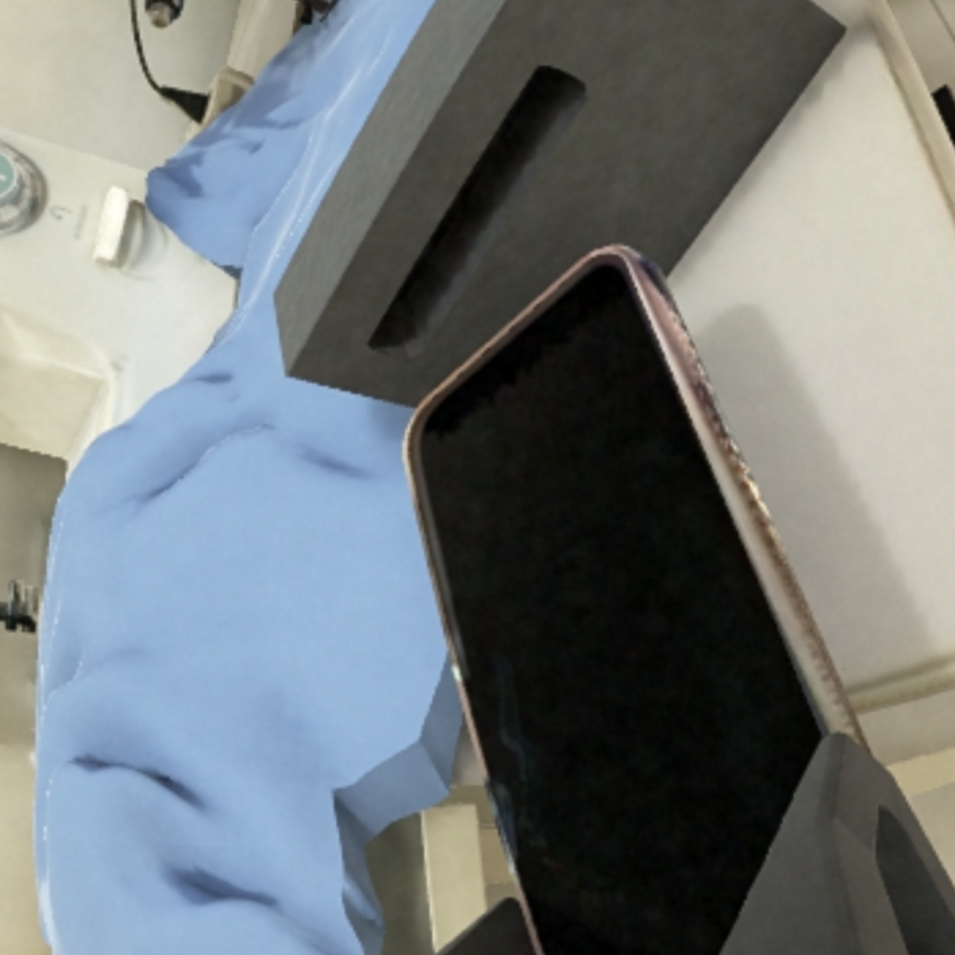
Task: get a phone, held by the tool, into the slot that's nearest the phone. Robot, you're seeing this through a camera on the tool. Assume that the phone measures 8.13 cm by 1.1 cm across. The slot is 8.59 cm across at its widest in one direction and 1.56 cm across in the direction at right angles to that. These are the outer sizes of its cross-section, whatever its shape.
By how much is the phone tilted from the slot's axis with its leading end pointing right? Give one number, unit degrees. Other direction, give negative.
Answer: 6

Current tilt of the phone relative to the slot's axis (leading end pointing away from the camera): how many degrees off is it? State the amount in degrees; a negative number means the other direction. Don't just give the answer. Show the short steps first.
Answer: If it were straight, the phone would be seen about 44° from end-on
It's seen about 48° from end-on
Its back end leans 48 - 44 = 4° away from the camera, so its leading end points toward the camera
So: -4

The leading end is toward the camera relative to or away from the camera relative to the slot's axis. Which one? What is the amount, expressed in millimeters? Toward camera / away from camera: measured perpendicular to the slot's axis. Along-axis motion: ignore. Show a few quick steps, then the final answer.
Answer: Leading end at (512,335), slot at (472,223)
Gap along the axis ≈ 15.7 mm
Pushed straight in, it lands at (494,296)
Its miss has a component of 75.5 px away from the camera
Scale that way ≈ 3.17 px/mm
Offset = 75.5 / 3.17 = 23.8 mm
So: Away, 23.8 mm

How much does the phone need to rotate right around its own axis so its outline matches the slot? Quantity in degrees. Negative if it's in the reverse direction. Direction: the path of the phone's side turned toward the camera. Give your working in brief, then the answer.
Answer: Across its leading end, its midline runs from (427,410) to (607,250)
Matched to the slot, that would run from (445,416) to (590,241)
So it's rolled about 10° right
So: -10
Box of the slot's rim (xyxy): [367, 68, 586, 355]
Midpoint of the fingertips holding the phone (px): (677,849)
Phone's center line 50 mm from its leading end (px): (565,507)
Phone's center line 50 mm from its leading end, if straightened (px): (584,488)
